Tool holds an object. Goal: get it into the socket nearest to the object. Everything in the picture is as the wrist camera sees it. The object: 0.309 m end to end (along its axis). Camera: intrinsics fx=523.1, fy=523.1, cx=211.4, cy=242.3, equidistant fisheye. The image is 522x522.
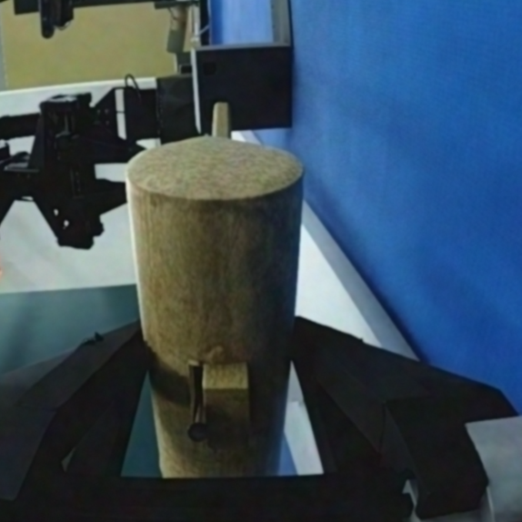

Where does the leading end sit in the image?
[222, 112]
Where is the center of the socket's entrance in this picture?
[212, 110]
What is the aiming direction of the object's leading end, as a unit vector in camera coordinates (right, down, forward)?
[0.02, -0.48, 0.88]
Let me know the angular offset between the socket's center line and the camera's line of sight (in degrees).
15
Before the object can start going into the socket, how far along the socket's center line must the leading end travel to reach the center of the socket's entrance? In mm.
Hard to tell at this size: about 0 to 38 mm. A closer look would help.
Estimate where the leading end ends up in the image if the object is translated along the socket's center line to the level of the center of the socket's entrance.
[217, 104]
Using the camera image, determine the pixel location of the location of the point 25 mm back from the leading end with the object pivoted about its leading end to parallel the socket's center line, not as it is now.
[227, 120]
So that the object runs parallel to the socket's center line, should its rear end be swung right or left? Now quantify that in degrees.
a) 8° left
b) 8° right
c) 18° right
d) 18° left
b
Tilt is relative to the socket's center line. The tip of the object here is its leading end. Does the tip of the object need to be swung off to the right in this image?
No.
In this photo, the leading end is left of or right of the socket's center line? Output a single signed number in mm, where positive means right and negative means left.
4.6
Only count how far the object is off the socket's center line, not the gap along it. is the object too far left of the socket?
no
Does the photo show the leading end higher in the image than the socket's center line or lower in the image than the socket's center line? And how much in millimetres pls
5.1 mm higher
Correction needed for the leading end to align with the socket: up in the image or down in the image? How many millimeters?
5.1 mm down
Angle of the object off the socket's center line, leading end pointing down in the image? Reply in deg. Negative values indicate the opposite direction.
-1
